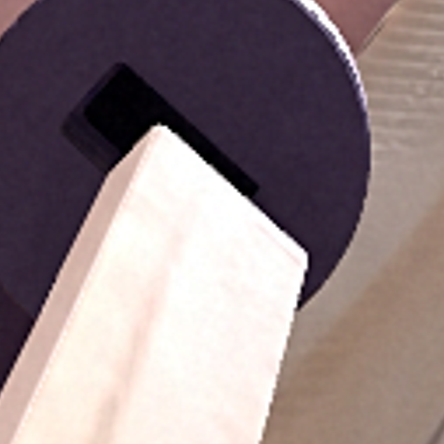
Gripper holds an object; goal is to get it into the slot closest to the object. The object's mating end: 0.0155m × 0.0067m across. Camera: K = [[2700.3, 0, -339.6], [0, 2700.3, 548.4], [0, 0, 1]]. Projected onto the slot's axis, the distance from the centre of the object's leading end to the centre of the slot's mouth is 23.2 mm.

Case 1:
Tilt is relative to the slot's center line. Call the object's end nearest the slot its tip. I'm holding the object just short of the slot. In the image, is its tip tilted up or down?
Up
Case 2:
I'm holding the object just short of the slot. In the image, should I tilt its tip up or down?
Down
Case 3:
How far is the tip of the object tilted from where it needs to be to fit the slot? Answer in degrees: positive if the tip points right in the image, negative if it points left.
+3°
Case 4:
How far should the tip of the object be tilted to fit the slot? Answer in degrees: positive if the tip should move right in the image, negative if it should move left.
-3°
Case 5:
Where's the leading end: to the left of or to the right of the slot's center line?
right
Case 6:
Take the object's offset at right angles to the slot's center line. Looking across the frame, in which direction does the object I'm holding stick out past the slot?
To the right.
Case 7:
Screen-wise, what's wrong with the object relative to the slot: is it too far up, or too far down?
It's too far down on the screen.
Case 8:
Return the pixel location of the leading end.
[207, 216]
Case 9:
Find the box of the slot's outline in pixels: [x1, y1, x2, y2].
[54, 56, 268, 264]
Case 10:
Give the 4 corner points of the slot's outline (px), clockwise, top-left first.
[120, 56], [268, 194], [200, 264], [54, 128]
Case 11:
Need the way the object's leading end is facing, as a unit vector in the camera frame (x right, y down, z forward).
[0.29, -0.40, 0.87]
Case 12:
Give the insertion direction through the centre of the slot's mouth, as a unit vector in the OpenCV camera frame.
[0.24, -0.21, 0.95]
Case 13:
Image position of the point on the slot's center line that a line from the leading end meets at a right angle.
[139, 185]
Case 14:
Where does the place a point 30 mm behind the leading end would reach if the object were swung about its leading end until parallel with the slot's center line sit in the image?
[184, 260]
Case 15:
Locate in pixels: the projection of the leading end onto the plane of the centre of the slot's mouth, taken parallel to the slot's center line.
[221, 189]
